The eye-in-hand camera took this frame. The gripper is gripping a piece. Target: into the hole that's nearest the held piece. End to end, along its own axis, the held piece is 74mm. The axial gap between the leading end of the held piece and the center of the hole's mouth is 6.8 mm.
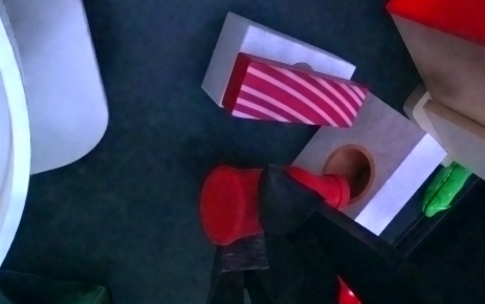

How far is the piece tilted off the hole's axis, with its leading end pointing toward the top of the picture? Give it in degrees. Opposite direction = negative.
15
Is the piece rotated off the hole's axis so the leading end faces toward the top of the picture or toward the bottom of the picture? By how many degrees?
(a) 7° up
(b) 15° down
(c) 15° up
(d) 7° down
c
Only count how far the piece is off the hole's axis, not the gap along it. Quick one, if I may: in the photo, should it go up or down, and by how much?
Up, 11.8 mm
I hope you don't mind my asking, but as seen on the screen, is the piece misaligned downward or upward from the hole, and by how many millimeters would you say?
Downward, 11.8 mm
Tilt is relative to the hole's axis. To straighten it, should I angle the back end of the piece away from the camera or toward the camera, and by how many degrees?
Toward the camera, 5 degrees
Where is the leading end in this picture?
[336, 192]
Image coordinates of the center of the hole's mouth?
[346, 173]
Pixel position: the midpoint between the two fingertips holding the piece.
[252, 189]
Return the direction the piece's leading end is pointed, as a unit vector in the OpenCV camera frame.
[0.69, 0.08, 0.72]
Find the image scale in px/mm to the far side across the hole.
1.5
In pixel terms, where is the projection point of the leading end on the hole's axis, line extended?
[341, 171]
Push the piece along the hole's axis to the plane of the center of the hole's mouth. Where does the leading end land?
[342, 194]
